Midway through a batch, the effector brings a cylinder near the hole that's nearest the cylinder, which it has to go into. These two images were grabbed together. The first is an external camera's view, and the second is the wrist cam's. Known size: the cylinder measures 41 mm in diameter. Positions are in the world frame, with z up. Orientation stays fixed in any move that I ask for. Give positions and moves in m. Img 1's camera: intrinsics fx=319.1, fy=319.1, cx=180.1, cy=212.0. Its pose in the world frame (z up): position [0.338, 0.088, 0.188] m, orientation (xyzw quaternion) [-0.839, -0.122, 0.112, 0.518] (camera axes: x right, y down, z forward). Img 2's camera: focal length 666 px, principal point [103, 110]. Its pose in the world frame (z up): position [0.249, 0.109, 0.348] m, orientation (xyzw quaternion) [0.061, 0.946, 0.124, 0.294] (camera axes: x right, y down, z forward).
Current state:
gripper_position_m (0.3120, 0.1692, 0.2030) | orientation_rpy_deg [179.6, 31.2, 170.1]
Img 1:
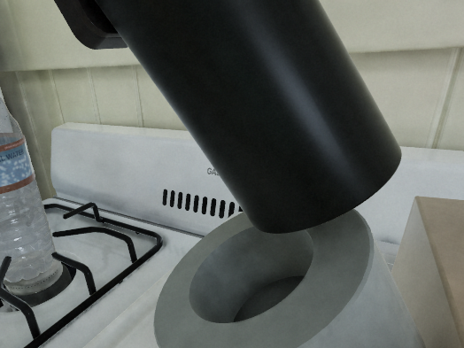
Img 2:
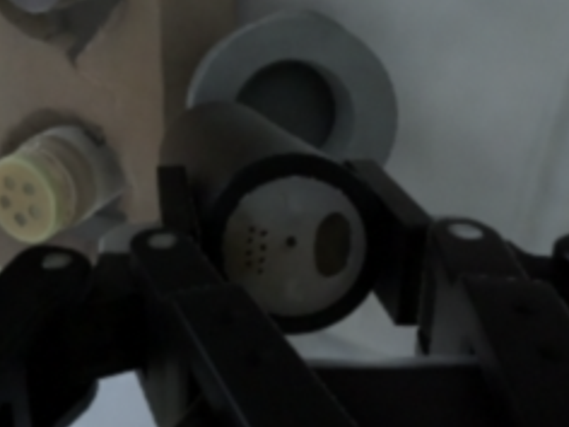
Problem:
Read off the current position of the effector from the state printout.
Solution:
(0.3120, 0.1692, 0.2030)
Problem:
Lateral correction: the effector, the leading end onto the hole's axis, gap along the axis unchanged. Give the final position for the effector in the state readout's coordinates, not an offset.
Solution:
(0.2881, 0.1612, 0.1884)
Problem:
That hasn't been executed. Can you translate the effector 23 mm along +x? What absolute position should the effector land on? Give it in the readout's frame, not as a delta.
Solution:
(0.3350, 0.1692, 0.2030)
